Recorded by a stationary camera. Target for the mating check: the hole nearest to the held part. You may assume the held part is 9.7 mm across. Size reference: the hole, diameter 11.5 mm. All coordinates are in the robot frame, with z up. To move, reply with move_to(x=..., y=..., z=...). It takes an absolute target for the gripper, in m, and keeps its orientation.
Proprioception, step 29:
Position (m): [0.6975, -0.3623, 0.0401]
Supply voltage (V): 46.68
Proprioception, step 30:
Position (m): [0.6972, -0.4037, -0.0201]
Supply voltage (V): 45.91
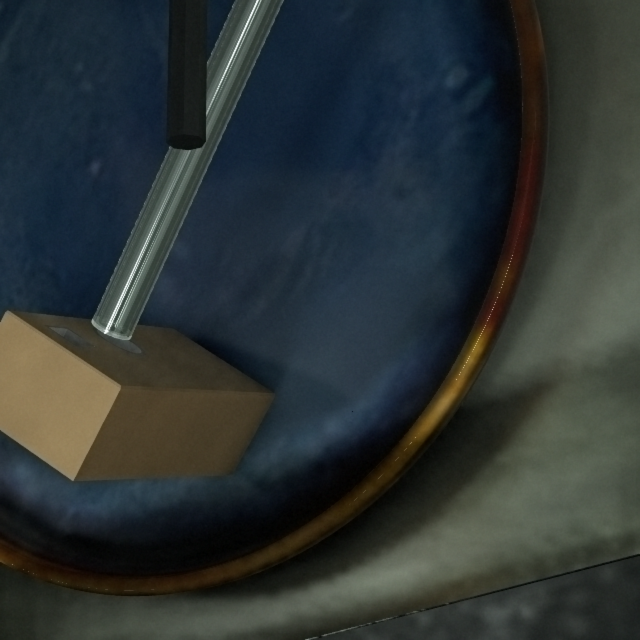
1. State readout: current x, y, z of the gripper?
[0.6972, -0.4037, -0.0201]
